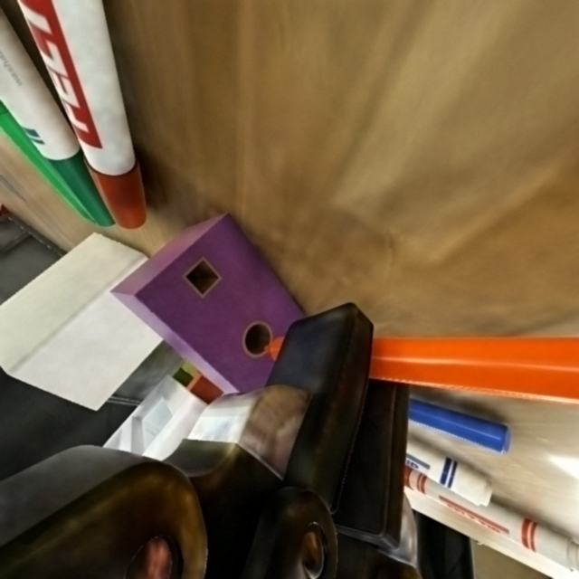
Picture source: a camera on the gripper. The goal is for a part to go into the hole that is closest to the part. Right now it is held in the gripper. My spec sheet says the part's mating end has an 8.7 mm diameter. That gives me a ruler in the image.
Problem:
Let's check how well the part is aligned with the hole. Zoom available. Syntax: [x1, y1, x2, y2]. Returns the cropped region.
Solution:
[220, 300, 320, 400]
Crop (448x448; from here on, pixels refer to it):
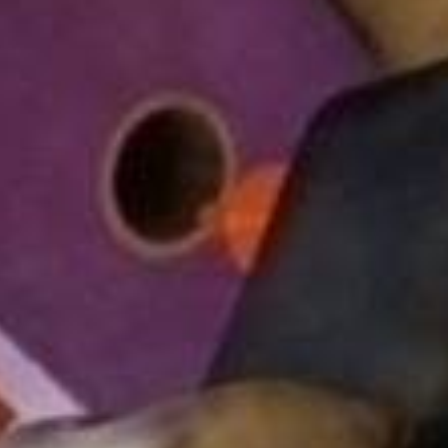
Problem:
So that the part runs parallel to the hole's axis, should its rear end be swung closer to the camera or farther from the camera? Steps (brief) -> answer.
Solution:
Leading end at [206, 216]
10 mm back along its center line: [276, 221]
If it were straight, that would be at [284, 240]
The difference has a component of 11.5 px closer to the camera
At about 9.87 px/mm, that's 11.5 / 9.87 = 1.2 mm
Its rear end leans asin(1.2 / 10) = 7° that way, so its leading end points farther from the camera
Answer: farther
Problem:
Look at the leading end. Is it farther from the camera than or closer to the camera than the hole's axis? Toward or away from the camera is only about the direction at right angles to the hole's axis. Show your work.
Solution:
Leading end at [206, 216], hole at [171, 174]
Gap along the axis ≈ 2.3 mm
Pushed straight in, it lands at [189, 211]
Its miss has a component of 27.9 px farther from the camera
Scale that way ≈ 9.67 px/mm
Offset = 27.9 / 9.67 = 2.9 mm
Answer: farther
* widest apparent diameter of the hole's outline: 138 px
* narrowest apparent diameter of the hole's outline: 109 px
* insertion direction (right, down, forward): [-0.66, -0.02, 0.75]
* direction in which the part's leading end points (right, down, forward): [-0.60, 0.13, 0.79]
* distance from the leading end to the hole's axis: 3.8 mm
